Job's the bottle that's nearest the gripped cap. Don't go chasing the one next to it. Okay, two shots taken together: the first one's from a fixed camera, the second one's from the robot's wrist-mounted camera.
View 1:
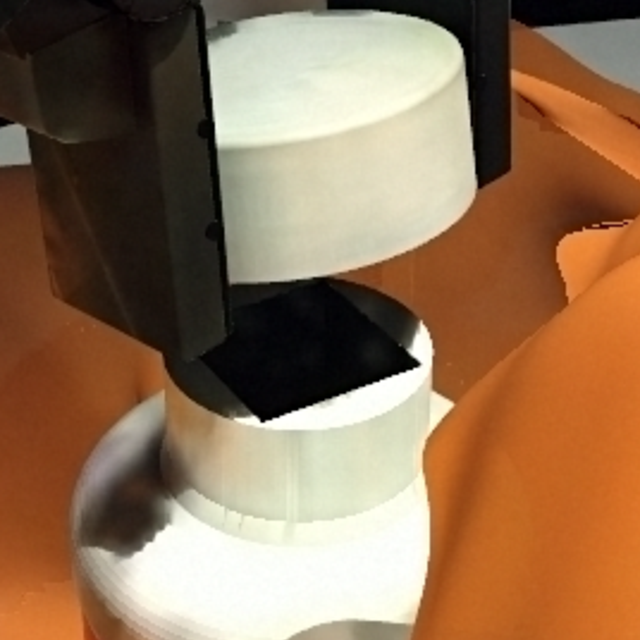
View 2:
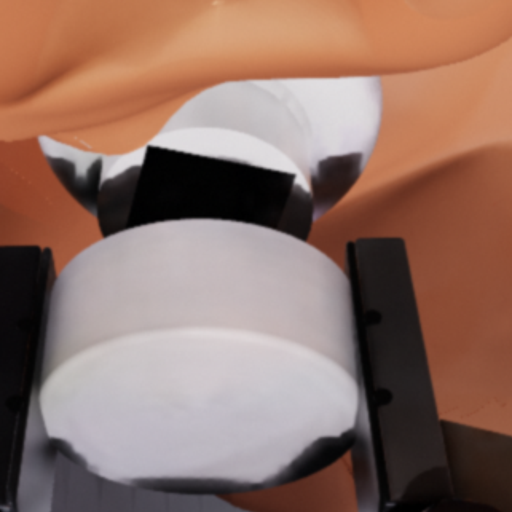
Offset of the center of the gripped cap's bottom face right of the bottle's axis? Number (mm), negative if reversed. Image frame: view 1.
-0.2
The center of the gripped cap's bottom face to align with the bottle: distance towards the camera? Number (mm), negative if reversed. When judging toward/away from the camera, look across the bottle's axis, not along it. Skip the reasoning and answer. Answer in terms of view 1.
+0.3
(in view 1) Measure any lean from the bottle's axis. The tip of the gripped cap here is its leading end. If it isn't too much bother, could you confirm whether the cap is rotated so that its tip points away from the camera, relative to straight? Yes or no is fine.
No
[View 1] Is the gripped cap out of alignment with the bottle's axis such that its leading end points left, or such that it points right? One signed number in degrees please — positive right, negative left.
+7
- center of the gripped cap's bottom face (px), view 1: [294, 201]
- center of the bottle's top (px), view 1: [296, 347]
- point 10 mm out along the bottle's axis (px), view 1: [296, 274]
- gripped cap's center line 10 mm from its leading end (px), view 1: [281, 116]
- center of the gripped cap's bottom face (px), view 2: [202, 315]
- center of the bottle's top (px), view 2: [205, 214]
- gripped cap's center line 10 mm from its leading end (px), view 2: [201, 384]
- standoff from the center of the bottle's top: 19.4 mm
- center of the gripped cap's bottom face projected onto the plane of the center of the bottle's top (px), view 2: [204, 216]
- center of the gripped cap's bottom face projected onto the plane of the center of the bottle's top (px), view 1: [294, 346]
